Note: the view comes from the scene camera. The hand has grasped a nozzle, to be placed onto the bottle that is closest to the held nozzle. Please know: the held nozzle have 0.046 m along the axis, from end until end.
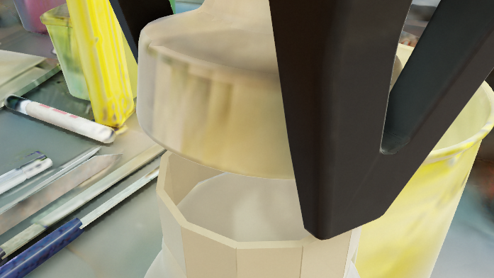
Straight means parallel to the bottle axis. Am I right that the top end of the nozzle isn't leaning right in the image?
No
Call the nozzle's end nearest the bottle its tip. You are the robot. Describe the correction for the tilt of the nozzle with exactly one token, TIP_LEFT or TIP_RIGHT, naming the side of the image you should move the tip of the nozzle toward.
TIP_RIGHT
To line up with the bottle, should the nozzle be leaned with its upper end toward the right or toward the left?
Its upper end should be leaned toward the left.
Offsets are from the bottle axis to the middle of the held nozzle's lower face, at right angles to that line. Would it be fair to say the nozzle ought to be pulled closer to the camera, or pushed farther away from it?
pulled
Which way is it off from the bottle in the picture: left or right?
Left
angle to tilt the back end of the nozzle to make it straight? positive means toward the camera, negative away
+10°
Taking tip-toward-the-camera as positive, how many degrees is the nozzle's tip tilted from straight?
10 degrees
